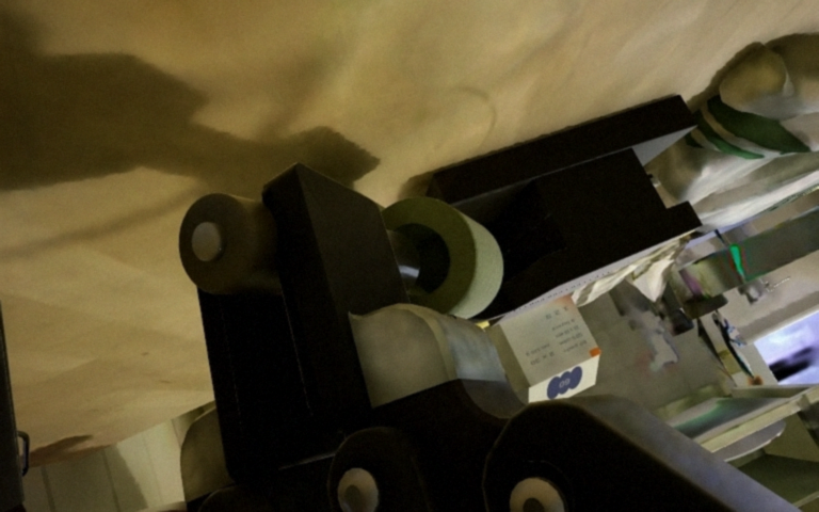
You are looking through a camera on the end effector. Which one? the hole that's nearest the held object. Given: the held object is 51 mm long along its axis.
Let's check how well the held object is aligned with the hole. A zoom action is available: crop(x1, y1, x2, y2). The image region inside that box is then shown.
crop(180, 110, 520, 450)
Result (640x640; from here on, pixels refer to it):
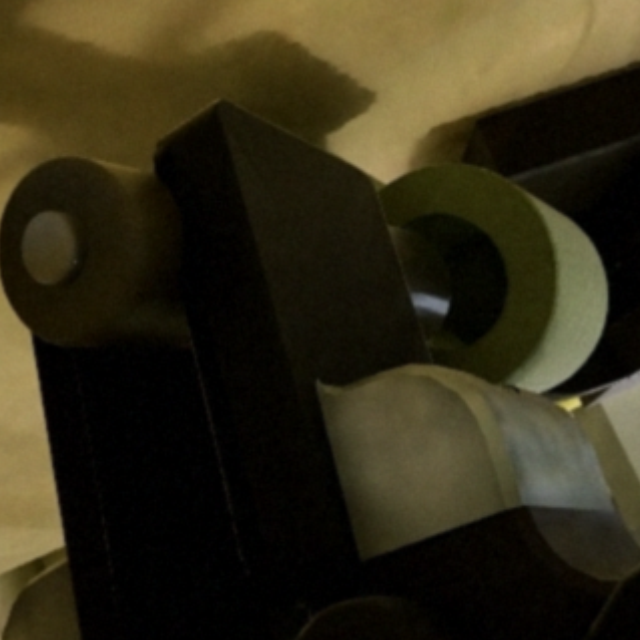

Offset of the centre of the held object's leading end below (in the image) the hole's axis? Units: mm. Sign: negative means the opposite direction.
2.1

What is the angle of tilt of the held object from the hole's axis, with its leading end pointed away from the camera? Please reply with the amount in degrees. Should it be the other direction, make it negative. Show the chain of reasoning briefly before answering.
Leading end at (400, 289)
50 mm back along its center line: (71, 261)
If it were straight, that would be at (118, 229)
The difference has a component of 40.1 px away from the camera
At about 11.64 px/mm, that's 40.1 / 11.64 = 3.4 mm
Its tail end leans asin(3.4 / 50) = 4° that way, so its leading end points towards the camera
=> -4

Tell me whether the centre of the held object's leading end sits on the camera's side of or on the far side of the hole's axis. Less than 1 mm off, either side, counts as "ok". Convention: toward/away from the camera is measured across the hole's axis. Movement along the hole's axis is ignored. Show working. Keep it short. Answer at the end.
Leading end at (400, 289), hole at (441, 280)
Gap along the axis ≈ 4.1 mm
Pushed straight in, it lands at (413, 291)
Its miss has a component of 24.7 px away from the camera
Scale that way ≈ 7.91 px/mm
Offset = 24.7 / 7.91 = 3.1 mm
=> far side
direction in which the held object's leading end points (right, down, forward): [0.43, 0.05, 0.90]
